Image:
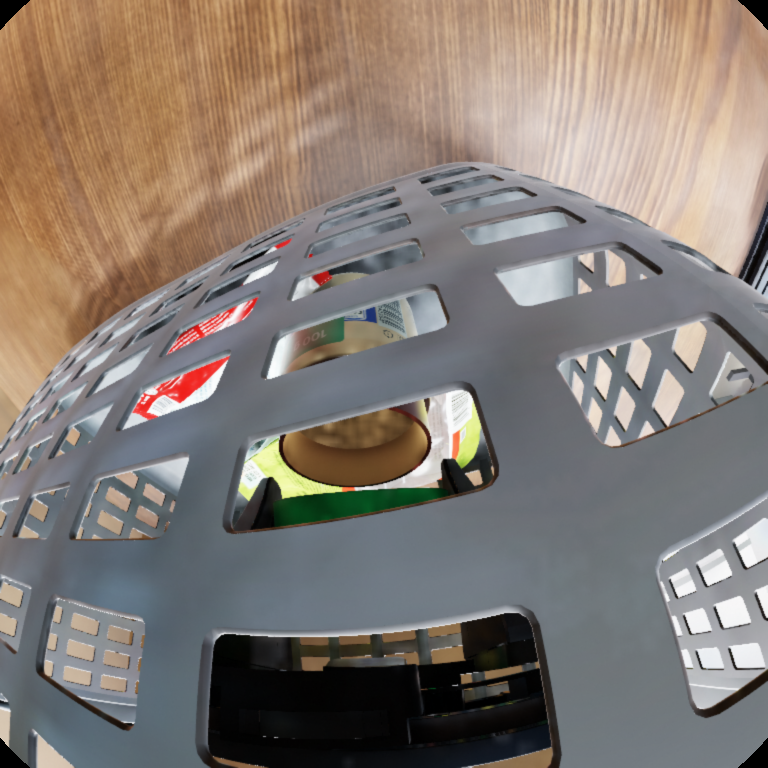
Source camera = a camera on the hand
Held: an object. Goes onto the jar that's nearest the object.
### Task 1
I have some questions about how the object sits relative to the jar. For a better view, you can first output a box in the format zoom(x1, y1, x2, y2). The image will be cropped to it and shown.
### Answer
zoom(200, 360, 470, 630)
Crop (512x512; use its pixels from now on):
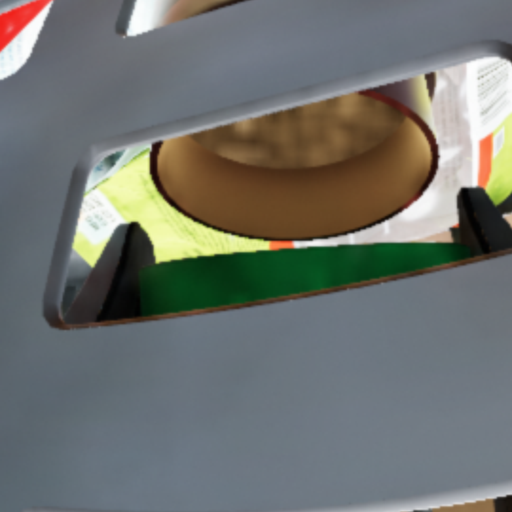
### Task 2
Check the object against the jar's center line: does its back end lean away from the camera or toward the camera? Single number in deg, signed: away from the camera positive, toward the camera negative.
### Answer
+20
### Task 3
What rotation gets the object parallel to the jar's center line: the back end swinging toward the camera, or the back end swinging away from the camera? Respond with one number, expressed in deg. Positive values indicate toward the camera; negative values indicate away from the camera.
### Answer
+20
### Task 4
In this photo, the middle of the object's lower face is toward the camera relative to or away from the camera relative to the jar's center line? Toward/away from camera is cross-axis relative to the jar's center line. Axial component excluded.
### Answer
away
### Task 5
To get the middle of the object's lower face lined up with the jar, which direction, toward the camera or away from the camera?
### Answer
toward
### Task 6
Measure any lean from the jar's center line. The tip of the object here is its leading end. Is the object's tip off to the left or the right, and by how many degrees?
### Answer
The left, 2°
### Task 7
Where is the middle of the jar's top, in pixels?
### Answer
[295, 175]
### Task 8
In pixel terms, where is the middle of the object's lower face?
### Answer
[304, 266]
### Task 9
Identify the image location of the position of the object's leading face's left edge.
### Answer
[143, 273]
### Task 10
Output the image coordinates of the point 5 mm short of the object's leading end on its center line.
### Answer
[306, 290]
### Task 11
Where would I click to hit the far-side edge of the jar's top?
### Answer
[298, 242]
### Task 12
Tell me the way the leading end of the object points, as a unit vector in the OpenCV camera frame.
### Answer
[-0.09, -0.91, 0.40]
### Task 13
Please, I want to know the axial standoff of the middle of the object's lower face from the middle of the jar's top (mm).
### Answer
16 mm
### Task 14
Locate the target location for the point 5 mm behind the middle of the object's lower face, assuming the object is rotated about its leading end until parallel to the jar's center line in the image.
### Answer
[306, 288]
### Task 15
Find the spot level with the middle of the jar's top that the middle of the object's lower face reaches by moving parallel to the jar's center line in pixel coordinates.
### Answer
[301, 198]
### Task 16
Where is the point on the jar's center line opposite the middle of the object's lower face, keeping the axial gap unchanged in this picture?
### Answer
[297, 246]
